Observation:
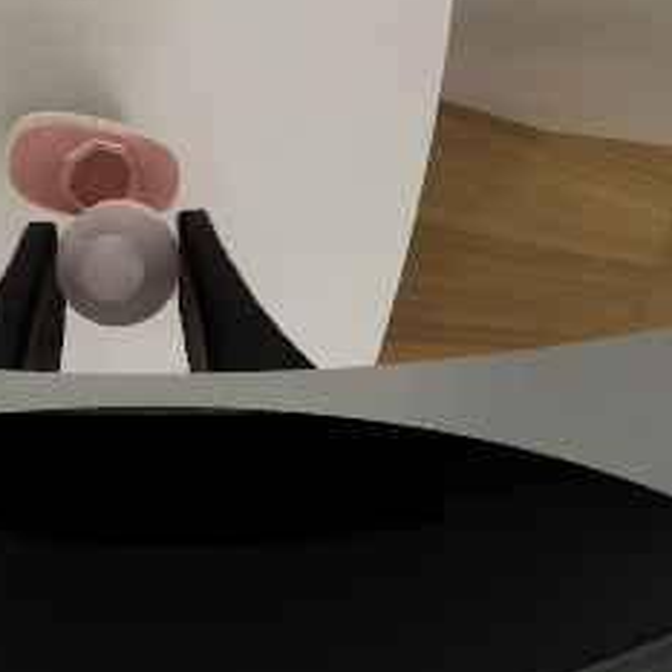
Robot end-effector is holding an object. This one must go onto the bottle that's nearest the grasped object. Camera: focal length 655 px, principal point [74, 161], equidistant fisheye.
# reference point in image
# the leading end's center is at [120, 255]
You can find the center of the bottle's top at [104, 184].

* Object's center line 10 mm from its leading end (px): [117, 264]
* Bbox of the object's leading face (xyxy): [63, 198, 177, 310]
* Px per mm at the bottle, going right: 4.2
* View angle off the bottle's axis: 10 degrees
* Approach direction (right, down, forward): [-0.06, -0.11, 0.99]
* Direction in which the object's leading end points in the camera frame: [0.12, -0.03, 0.99]
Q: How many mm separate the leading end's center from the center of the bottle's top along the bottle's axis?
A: Can't tell exactly when looking along the axis: probably 7 to 24 mm. A look from the side would help.
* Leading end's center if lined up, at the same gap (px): [110, 192]
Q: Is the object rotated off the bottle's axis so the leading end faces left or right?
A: Right
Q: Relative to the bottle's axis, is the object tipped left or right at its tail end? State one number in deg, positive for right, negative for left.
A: -10
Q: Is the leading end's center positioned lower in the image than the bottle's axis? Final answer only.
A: Yes
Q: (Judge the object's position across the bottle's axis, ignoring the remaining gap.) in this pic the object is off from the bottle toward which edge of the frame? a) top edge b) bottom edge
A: b
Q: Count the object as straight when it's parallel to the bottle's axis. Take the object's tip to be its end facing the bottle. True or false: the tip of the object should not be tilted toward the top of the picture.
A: False
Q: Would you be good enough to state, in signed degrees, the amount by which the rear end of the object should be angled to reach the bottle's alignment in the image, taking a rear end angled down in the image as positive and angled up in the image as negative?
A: +4°
